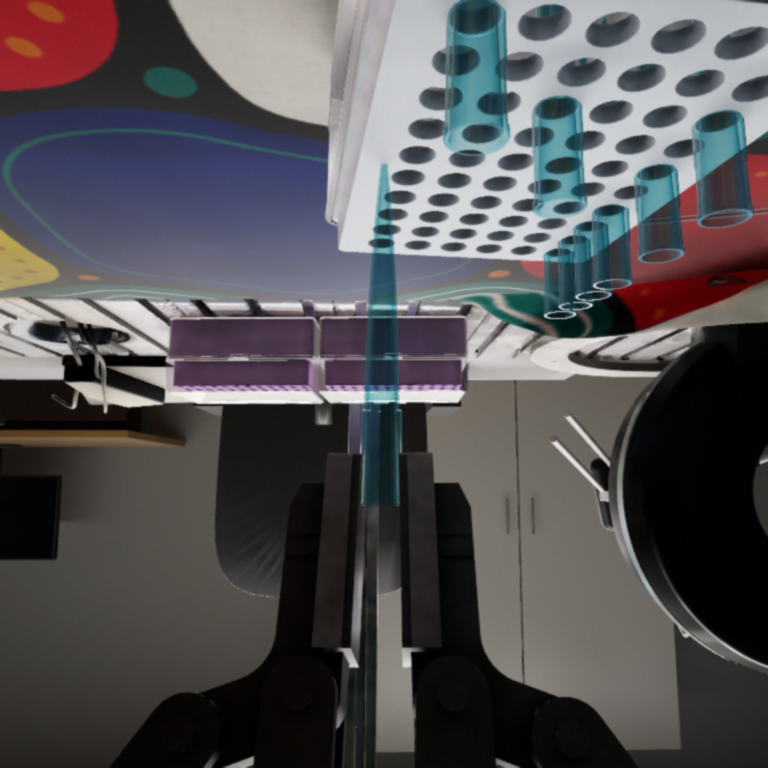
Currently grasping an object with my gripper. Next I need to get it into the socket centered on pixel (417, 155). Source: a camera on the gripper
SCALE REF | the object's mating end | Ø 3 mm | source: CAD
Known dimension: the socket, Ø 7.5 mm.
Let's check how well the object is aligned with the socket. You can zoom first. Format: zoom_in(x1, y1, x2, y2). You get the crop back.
zoom_in(290, 110, 480, 300)
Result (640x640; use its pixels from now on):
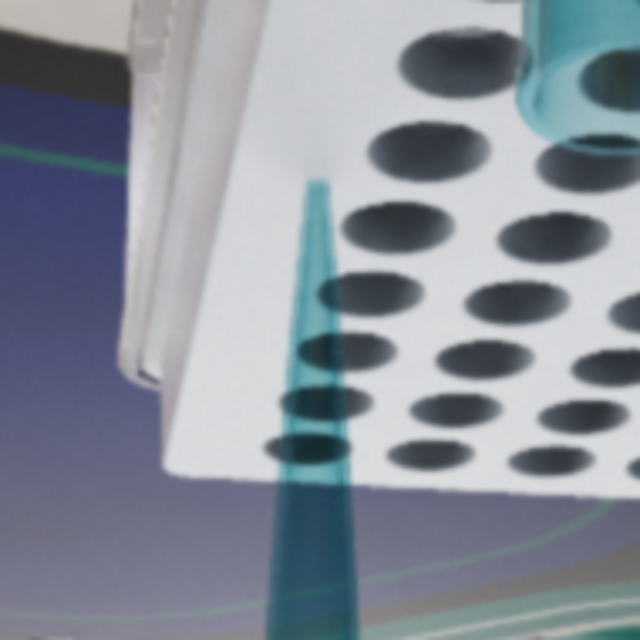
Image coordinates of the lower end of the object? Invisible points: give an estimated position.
(317, 183)
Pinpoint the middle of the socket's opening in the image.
(429, 153)
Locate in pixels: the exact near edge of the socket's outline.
(430, 123)
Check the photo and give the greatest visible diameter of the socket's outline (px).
123
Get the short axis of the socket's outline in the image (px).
59
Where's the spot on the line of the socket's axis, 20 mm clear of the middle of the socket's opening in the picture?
(431, 467)
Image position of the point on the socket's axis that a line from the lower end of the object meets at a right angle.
(429, 157)
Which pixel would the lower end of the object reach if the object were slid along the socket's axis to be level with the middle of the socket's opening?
(317, 180)
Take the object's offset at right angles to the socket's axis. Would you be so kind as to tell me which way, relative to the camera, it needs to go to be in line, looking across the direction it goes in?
Toward the camera
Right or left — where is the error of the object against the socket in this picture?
Left
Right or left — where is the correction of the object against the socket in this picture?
Right
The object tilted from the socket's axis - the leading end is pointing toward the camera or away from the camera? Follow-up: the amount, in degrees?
2 degrees toward
